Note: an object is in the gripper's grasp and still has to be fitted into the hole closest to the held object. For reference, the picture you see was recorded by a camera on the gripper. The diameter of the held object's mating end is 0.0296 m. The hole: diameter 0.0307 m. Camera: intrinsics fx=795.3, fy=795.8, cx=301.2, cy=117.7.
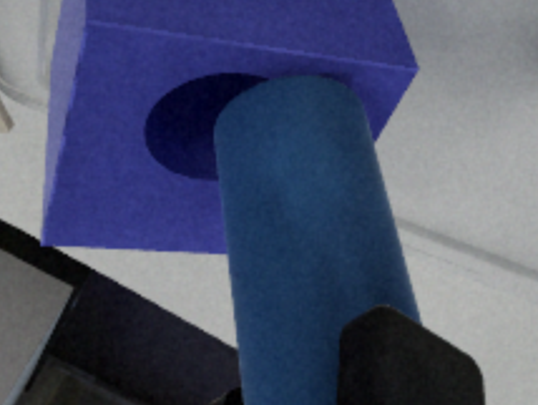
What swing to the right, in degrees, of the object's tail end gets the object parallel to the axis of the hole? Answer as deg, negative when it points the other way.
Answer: 1
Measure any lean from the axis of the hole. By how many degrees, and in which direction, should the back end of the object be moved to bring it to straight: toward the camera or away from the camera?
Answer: 4°, toward the camera
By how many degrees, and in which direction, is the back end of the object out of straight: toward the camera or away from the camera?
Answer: 4°, away from the camera
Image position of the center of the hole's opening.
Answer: [224, 130]
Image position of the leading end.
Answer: [289, 125]
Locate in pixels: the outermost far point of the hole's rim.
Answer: [235, 178]
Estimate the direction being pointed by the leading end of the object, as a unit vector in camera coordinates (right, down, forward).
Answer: [-0.16, -0.77, 0.62]
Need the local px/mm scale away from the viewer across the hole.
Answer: 3.5
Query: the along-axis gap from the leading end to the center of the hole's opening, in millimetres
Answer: 1.6 mm
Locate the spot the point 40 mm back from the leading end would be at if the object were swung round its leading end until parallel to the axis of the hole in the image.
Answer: [329, 309]
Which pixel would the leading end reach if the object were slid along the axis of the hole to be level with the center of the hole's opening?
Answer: [288, 119]
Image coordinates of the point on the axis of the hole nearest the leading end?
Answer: [225, 136]
